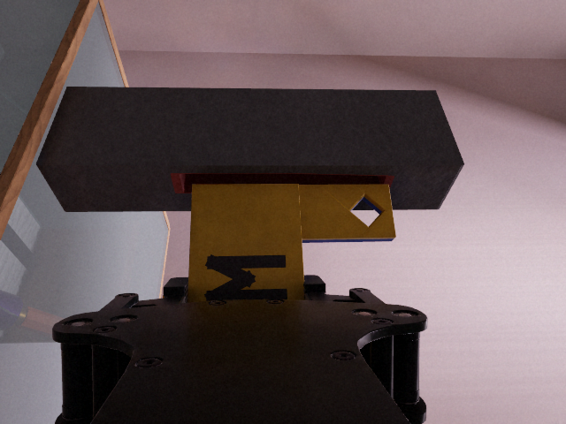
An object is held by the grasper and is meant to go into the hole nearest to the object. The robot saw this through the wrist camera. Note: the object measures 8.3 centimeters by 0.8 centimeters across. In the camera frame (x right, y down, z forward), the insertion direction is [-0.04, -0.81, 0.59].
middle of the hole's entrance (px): (284, 183)
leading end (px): (291, 187)
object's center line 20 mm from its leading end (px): (294, 231)
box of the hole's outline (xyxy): [180, 173, 383, 192]
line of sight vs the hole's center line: 50°
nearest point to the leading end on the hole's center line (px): (284, 188)
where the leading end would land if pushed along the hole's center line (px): (291, 182)
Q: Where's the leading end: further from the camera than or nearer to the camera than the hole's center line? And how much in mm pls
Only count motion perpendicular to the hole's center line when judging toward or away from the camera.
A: 0.4 mm nearer
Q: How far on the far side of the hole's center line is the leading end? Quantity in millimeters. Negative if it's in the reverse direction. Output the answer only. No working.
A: -0.4
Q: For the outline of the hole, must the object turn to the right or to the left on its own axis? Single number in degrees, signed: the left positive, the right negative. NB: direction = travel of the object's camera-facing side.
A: 1
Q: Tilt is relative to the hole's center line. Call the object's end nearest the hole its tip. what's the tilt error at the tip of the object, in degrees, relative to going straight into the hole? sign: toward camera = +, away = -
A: +15°
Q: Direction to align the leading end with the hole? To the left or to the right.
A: left
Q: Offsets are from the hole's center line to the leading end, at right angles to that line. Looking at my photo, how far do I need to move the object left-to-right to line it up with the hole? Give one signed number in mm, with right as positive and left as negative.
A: -3.2 mm
